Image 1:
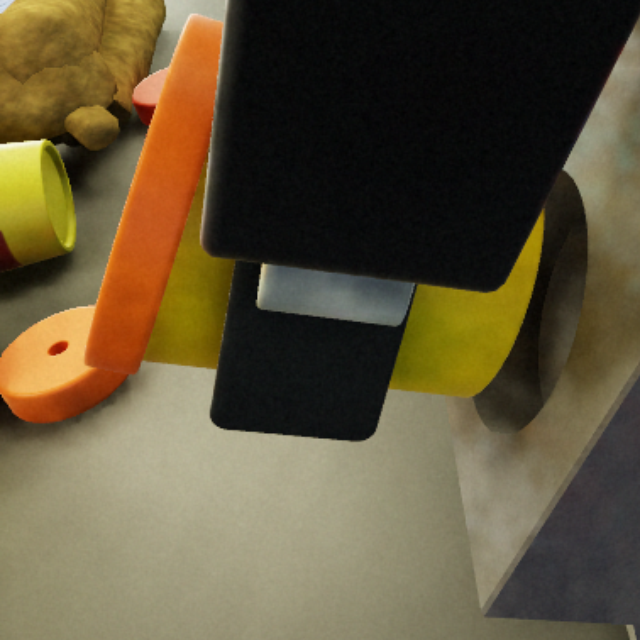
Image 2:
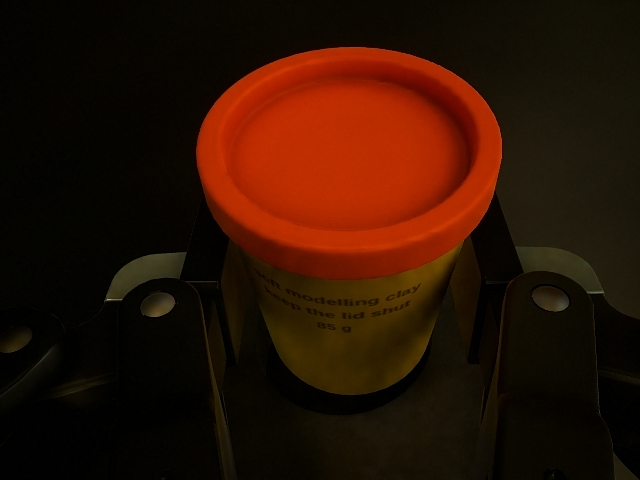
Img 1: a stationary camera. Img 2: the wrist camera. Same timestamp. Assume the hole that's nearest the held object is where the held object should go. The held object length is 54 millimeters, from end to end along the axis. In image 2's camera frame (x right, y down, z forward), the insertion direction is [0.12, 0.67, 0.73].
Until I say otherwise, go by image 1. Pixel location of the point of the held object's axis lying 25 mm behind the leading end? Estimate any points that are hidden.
(341, 240)
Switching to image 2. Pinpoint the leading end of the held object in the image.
(350, 319)
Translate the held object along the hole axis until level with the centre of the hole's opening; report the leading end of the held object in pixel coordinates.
(351, 331)
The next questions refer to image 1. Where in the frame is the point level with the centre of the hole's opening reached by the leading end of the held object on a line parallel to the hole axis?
(521, 285)
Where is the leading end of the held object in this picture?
(493, 280)
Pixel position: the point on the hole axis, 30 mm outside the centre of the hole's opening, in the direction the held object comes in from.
(338, 262)
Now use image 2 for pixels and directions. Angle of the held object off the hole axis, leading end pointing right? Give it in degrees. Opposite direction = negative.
-4
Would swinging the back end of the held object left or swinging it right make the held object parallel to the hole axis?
left
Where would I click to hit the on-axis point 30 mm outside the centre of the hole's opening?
(328, 244)
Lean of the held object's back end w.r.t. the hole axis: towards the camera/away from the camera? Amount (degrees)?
1 deg towards
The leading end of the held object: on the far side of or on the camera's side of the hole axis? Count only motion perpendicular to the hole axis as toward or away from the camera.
camera's side
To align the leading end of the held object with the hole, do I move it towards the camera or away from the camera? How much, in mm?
1.1 mm away
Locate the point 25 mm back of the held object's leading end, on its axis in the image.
(348, 248)
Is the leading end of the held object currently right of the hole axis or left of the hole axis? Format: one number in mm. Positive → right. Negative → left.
2.0
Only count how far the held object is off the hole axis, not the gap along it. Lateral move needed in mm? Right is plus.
-2.0 mm
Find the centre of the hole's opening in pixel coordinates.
(342, 329)
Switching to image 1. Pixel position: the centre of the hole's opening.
(522, 298)
